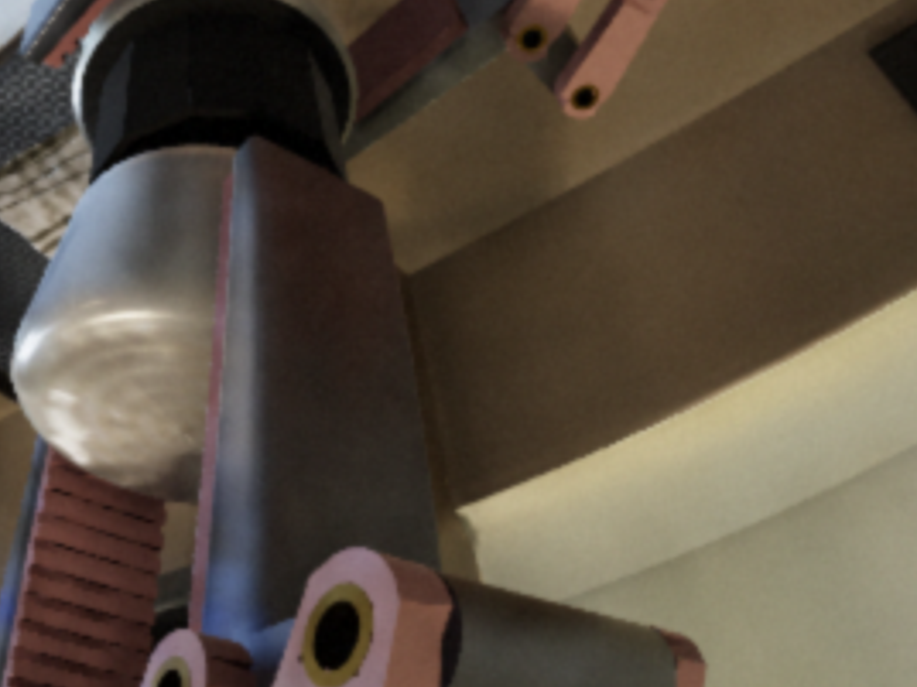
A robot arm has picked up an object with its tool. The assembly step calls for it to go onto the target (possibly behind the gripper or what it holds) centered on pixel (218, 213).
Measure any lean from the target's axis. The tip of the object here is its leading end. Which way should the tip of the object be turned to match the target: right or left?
Left
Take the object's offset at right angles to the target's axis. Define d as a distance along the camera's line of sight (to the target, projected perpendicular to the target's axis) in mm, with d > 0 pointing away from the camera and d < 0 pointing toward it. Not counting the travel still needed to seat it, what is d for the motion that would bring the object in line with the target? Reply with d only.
-4.3
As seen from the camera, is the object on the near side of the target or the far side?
far
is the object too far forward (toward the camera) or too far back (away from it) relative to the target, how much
too far back, 4.3 mm
